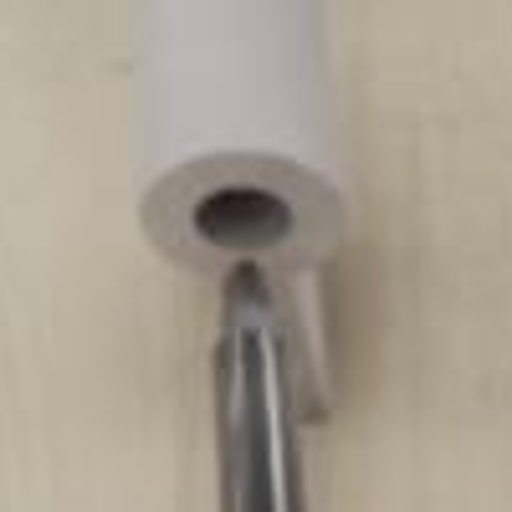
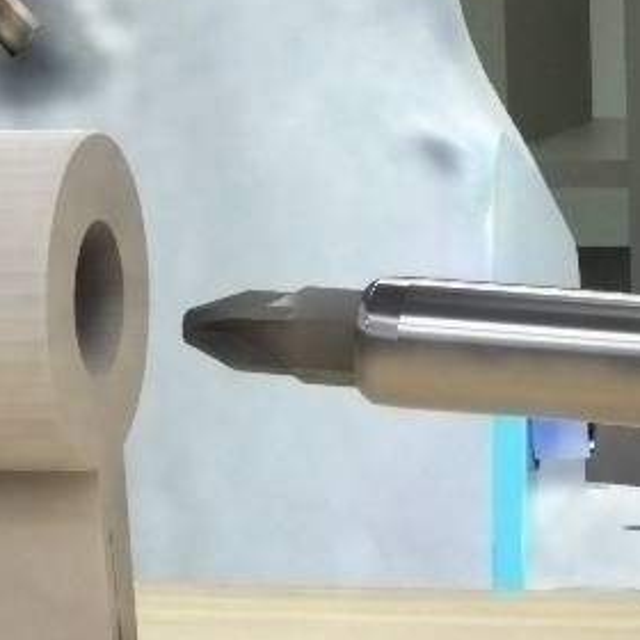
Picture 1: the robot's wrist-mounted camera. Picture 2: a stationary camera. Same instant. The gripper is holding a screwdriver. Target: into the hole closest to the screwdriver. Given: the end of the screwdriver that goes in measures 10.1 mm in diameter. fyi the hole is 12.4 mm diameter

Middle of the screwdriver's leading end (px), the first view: [244, 265]
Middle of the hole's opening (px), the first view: [243, 219]
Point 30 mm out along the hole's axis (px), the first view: [252, 385]
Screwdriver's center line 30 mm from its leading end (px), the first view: [259, 449]
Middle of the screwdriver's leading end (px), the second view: [185, 326]
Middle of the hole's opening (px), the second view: [99, 299]
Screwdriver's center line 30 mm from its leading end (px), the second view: [568, 355]
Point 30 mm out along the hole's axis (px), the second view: [477, 300]
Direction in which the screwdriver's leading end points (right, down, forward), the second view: [-0.97, -0.07, 0.24]
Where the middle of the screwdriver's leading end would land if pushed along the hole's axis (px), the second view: [99, 325]
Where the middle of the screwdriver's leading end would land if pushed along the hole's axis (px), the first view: [242, 229]
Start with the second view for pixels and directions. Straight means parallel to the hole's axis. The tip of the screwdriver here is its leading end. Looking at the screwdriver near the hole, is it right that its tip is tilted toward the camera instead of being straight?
Yes
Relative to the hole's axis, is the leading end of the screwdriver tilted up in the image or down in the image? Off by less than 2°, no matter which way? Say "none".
Up
